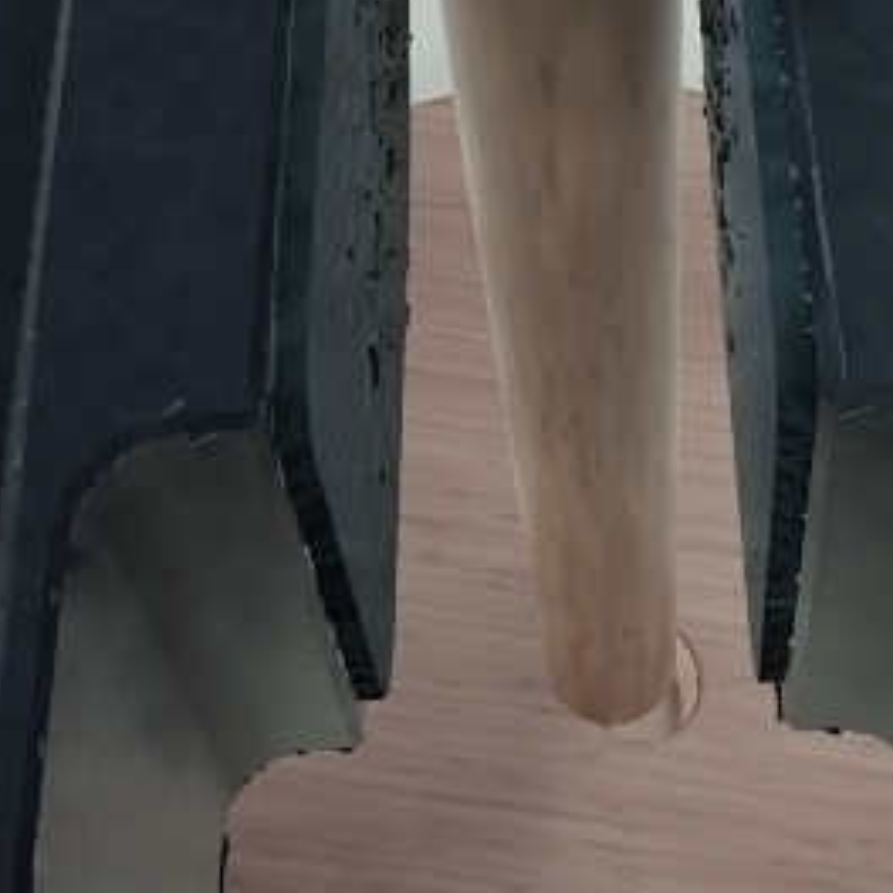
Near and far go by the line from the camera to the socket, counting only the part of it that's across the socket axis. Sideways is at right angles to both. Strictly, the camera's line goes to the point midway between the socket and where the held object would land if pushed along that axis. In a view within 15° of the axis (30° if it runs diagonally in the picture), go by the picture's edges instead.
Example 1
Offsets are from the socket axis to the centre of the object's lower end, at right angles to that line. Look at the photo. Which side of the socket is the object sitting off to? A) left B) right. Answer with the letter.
A
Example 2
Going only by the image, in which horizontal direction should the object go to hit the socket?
Rightward
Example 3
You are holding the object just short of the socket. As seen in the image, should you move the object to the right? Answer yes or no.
Yes
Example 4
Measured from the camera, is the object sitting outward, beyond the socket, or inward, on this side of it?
Inward
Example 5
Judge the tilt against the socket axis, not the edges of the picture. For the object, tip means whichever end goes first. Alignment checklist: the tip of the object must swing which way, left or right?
left
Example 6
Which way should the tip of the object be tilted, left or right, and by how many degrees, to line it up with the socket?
Left, 7 degrees
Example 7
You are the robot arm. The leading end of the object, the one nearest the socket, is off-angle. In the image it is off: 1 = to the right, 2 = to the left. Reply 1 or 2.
1
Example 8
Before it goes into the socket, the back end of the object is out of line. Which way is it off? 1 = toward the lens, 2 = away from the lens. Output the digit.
1
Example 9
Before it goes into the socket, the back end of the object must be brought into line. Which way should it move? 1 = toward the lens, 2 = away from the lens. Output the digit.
2
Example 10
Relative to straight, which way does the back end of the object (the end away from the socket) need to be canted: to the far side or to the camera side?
Far side
